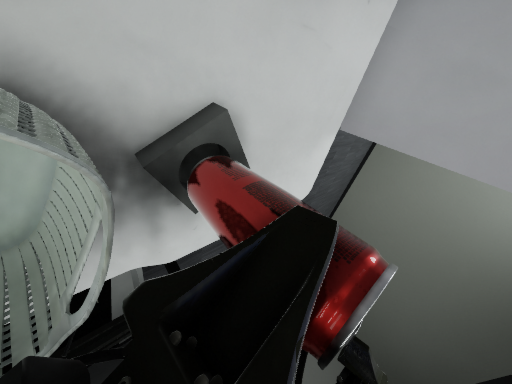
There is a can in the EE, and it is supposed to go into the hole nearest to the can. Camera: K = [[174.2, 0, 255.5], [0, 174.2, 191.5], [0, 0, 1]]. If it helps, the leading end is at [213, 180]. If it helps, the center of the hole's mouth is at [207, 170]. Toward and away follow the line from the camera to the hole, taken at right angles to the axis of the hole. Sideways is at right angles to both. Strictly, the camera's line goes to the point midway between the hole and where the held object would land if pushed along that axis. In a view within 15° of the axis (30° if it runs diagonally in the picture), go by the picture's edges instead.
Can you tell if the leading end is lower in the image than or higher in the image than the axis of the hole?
Lower

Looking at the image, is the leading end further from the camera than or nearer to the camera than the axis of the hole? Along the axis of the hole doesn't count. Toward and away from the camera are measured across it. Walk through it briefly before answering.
Leading end at [213, 180], hole at [207, 170]
Gap along the axis ≈ 20.9 mm
Pushed straight in, it lands at [203, 171]
Its miss has a component of 2.0 px nearer to the camera
Scale that way ≈ 0.74 px/mm
Offset = 2.0 / 0.74 = 2.7 mm
Final answer: Nearer

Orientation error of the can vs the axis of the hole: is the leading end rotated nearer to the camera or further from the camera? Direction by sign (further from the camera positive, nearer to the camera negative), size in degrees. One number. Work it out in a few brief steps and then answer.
Leading end at [213, 180]
50 mm back along its center line: [241, 205]
If it were straight, that would be at [244, 210]
The difference has a component of 4.7 px nearer to the camera
At about 0.66 px/mm, that's 4.7 / 0.66 = 7.1 mm
Its back end leans asin(7.1 / 50) = 8° that way, so its leading end points further from the camera
Final answer: 8

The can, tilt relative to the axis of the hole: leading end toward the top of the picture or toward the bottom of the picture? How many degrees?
1° down
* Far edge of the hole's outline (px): [221, 184]
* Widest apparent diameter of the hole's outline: 57 px
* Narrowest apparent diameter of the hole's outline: 45 px
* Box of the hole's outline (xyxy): [178, 143, 230, 194]
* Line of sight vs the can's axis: 36°
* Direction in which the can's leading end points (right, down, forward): [-0.60, -0.45, 0.66]
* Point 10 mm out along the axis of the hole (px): [211, 174]
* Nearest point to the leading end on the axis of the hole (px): [217, 179]
